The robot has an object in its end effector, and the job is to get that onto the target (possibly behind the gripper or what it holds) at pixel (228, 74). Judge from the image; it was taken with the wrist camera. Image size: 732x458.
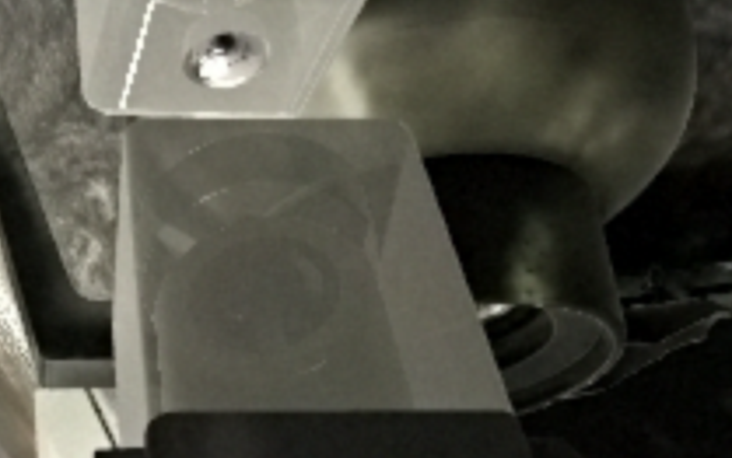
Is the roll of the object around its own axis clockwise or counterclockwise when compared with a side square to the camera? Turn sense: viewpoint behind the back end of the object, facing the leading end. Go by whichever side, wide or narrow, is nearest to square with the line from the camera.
clockwise
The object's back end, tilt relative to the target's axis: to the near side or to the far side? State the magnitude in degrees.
24° to the near side
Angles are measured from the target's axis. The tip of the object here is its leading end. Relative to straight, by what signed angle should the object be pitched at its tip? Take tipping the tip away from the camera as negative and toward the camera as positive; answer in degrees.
+24°
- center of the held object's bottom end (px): (251, 232)
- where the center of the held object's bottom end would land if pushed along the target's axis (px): (231, 72)
